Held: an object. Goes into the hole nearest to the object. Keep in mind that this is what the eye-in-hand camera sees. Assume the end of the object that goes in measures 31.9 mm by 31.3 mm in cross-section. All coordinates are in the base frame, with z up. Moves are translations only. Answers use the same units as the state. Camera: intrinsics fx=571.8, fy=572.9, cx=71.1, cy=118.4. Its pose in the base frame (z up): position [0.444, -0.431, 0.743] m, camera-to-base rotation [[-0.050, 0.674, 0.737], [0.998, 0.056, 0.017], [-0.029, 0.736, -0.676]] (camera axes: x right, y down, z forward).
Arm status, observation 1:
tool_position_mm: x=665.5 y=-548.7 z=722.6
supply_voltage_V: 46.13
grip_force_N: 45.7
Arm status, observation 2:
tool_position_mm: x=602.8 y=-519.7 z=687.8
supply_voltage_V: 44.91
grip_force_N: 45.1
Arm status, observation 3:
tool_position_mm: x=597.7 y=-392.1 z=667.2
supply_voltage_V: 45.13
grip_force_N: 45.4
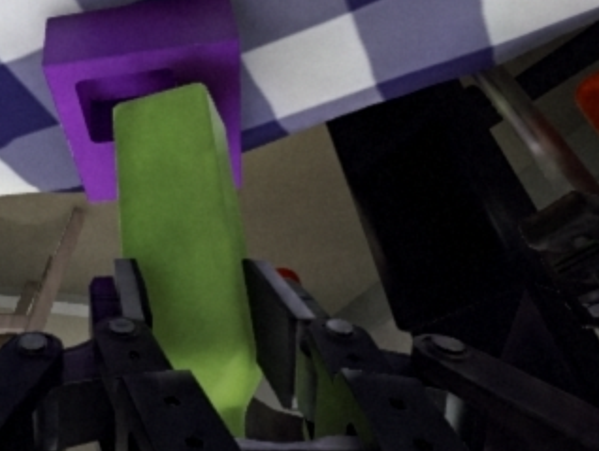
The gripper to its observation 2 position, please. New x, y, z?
x=602.8 y=-519.7 z=687.8
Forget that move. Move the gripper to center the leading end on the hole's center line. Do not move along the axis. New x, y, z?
x=603.6 y=-404.8 z=667.2
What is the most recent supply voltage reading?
45.13 V
